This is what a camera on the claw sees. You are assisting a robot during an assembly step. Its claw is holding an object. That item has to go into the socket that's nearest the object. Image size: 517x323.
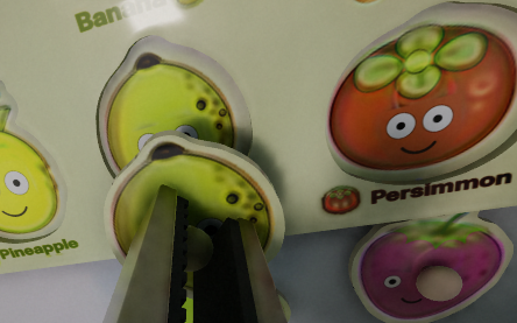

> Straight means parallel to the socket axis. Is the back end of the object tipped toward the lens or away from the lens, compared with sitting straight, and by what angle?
Away from the lens, 6°
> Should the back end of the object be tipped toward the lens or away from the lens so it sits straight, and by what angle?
Toward the lens, 6°
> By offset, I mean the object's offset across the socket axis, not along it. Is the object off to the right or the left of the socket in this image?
The right
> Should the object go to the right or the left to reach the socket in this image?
The left
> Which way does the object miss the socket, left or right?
right
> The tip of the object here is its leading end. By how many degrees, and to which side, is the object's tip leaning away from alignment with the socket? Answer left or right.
5 degrees, left
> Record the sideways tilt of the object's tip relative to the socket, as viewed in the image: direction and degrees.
Left, 5°
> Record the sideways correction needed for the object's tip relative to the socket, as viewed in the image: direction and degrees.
Right, 5°
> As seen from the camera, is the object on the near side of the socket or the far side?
far
